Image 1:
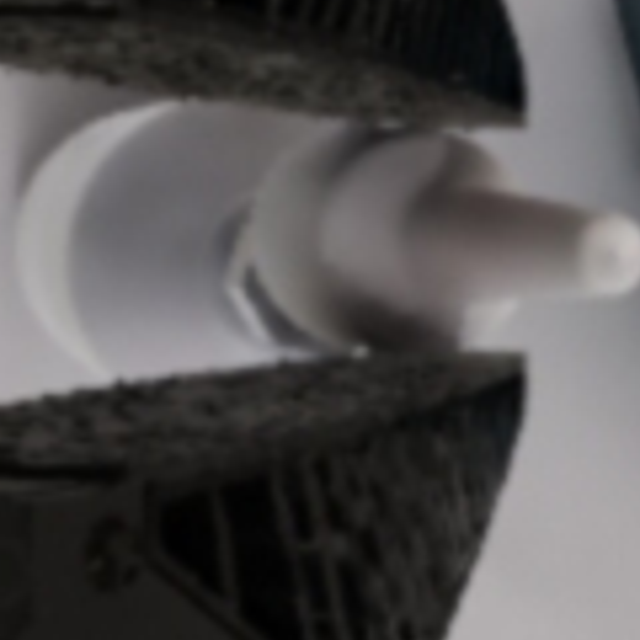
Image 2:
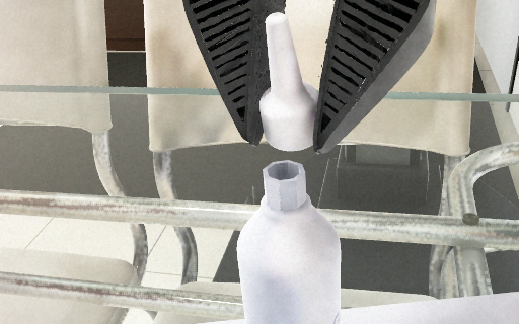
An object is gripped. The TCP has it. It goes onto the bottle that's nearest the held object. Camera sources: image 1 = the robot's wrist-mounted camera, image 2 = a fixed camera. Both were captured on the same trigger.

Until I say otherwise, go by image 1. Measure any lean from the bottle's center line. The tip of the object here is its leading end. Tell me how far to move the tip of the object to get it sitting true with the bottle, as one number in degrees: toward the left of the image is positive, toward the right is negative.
-15°

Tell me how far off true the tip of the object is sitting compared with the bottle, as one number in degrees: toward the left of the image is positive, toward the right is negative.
15°

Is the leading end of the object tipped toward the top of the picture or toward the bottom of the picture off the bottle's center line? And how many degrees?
1° up

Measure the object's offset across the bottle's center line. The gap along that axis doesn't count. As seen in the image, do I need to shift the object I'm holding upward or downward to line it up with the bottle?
downward
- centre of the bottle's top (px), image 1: [327, 281]
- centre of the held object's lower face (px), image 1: [357, 237]
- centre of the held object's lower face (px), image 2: [294, 132]
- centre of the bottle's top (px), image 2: [283, 170]
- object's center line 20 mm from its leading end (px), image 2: [286, 82]
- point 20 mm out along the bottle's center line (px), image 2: [280, 118]
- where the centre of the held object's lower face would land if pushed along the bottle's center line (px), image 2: [296, 172]
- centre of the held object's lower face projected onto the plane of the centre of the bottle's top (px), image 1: [326, 233]

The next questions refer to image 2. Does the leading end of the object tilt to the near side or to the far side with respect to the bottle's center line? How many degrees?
14° to the far side

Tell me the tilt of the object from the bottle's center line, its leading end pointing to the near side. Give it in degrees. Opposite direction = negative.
-14
